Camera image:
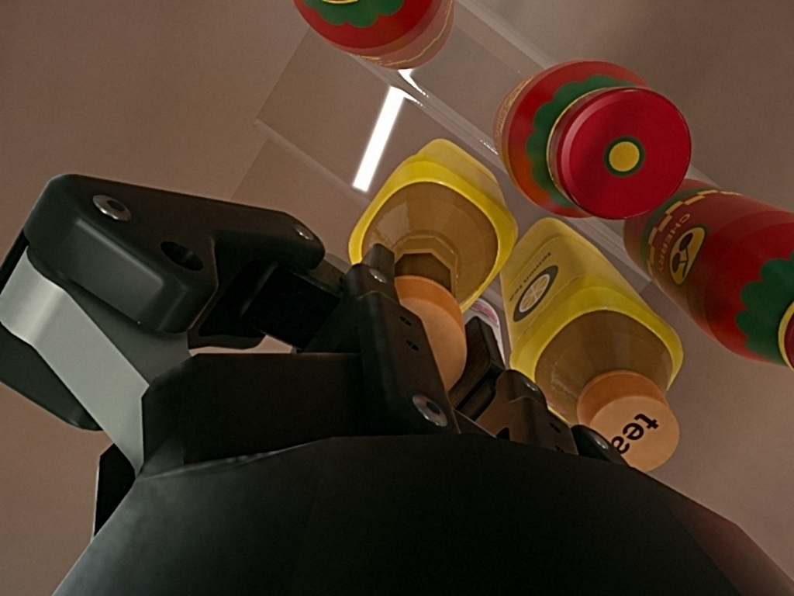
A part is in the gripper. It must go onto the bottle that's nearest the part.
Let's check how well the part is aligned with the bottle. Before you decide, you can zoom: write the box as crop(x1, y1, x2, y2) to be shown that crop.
crop(290, 200, 490, 400)
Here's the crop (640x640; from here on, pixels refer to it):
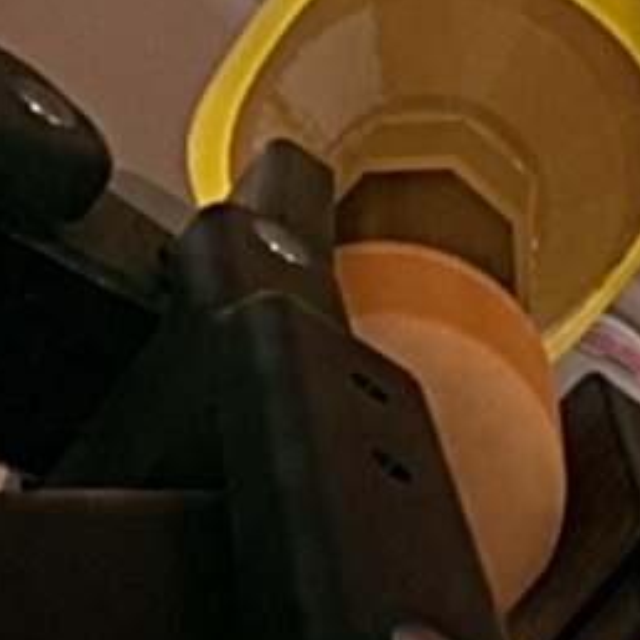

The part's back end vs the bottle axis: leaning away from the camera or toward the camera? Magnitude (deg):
1° toward

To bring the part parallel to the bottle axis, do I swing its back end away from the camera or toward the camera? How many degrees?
1° away

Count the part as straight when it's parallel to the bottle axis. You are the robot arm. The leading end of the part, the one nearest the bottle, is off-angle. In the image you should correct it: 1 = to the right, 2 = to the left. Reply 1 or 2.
1

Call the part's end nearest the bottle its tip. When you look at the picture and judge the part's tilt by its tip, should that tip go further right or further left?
The tip should go further right.

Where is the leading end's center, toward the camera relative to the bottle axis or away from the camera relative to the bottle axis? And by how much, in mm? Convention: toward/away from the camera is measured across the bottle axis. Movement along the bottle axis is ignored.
3.7 mm away

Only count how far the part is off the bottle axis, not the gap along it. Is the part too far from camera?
Yes

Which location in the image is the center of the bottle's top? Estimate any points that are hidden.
(413, 268)

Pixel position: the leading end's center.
(382, 404)

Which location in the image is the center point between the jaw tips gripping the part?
(394, 363)

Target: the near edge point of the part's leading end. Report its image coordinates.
(426, 242)

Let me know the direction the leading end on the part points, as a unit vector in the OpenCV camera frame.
[0.04, -0.31, 0.95]

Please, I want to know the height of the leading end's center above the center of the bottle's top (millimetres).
30.5

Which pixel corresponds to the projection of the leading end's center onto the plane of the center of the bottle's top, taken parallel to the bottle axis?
(409, 302)
